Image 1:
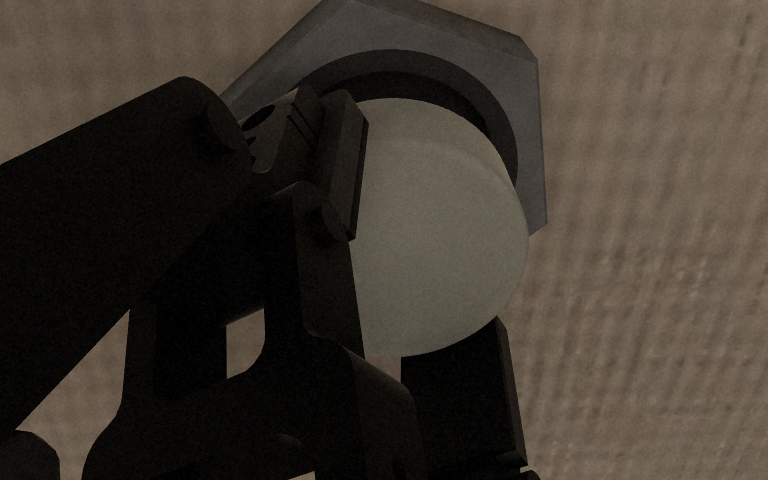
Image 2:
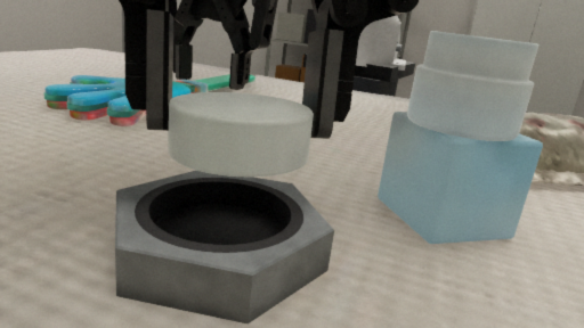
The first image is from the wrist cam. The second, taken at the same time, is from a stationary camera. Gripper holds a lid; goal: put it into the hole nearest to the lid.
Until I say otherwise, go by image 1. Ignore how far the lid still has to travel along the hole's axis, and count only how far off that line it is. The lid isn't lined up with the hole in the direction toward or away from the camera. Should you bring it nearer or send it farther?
Farther
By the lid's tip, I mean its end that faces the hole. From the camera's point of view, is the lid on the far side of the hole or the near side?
The near side
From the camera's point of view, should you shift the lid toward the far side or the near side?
The far side
